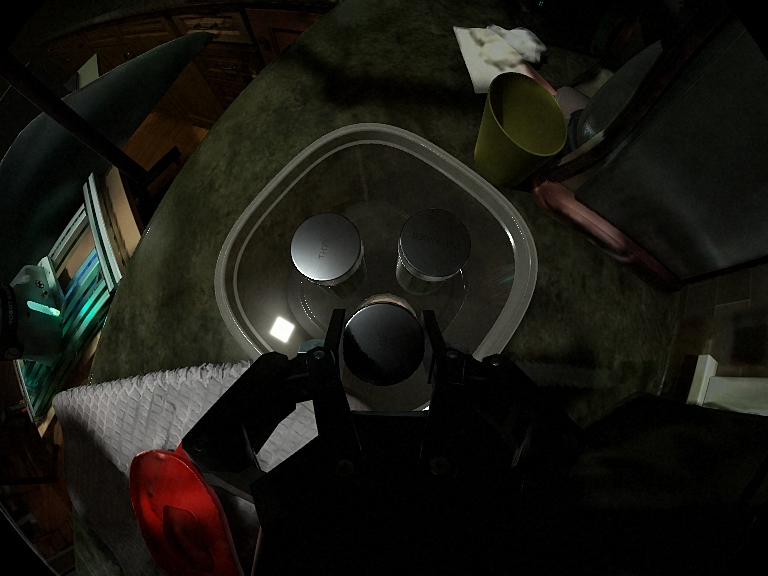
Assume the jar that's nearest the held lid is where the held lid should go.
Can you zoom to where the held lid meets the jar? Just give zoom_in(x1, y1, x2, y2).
zoom_in(300, 250, 490, 440)
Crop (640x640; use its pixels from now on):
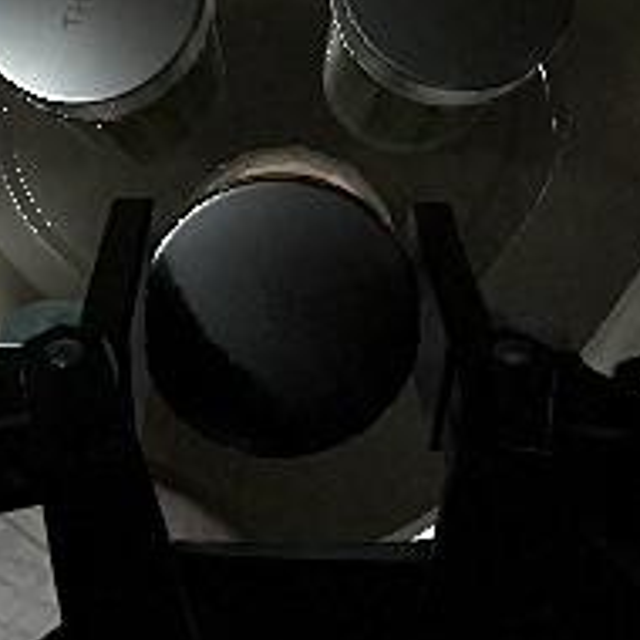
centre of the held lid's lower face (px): (280, 308)

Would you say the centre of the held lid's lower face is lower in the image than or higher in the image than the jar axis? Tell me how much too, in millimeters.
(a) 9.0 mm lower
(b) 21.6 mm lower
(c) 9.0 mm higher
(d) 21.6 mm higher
a

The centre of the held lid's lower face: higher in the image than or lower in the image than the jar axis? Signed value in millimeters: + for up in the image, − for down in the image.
-9.0
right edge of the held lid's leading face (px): (416, 307)
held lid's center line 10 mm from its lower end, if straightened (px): (280, 309)
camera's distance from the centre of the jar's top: 17.5 cm
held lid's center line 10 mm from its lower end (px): (279, 317)

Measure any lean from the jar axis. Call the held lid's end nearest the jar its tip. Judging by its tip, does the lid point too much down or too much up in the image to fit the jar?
up
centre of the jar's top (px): (285, 255)
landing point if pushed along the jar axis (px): (280, 308)
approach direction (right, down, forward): [0.00, 0.17, 0.99]

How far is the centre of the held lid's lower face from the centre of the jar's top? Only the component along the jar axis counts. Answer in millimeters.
Unclear when looking along the axis: probably 0 to 8 mm. A side view would settle it.
